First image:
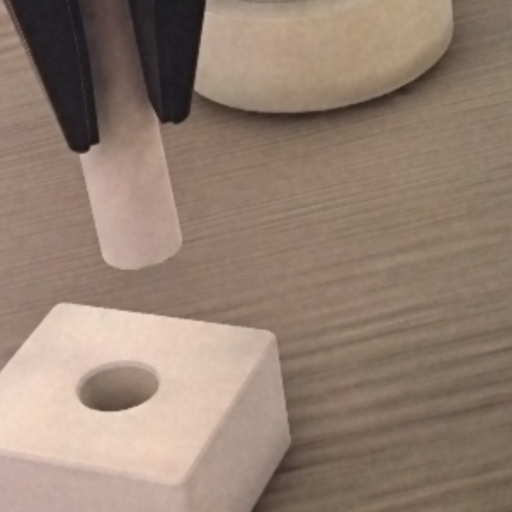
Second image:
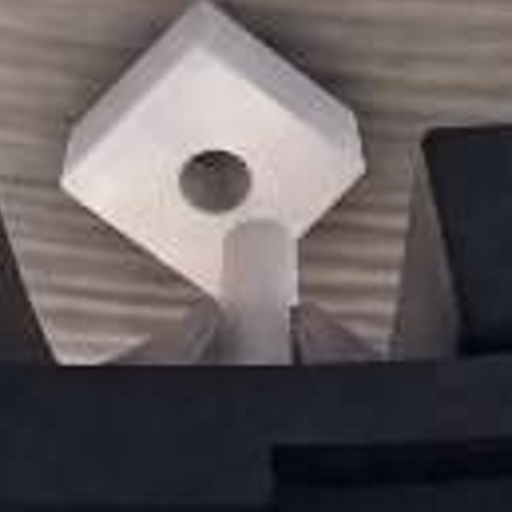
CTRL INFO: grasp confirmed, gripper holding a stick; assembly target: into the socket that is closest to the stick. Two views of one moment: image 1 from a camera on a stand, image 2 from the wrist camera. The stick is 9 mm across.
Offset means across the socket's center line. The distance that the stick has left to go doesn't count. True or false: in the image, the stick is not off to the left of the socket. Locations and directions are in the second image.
True
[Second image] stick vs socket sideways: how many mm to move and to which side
5.5 mm, left
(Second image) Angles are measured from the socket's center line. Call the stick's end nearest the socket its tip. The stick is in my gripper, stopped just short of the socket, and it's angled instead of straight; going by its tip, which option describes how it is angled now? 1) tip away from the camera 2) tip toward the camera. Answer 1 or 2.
1
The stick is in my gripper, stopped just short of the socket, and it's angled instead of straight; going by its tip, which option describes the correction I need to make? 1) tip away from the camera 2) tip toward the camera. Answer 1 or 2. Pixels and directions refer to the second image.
2
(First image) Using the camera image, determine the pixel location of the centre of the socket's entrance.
(117, 383)
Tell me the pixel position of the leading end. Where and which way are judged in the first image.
(143, 251)
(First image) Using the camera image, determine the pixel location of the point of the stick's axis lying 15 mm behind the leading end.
(116, 129)
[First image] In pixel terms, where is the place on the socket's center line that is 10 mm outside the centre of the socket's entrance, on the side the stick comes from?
(103, 312)
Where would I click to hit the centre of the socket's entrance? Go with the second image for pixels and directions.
(215, 183)
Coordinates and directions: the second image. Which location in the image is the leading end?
(259, 249)
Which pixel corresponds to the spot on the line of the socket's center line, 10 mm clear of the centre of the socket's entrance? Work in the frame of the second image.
(214, 220)
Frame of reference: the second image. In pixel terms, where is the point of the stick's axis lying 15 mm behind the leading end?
(258, 304)
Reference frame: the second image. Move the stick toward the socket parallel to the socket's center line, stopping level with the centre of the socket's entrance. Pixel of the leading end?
(258, 185)
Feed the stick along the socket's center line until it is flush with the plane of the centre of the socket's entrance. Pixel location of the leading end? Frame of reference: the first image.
(164, 371)
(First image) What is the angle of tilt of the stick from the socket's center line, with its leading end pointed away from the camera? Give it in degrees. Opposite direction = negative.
-6.2
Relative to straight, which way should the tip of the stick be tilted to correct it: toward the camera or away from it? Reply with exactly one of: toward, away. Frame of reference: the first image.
away
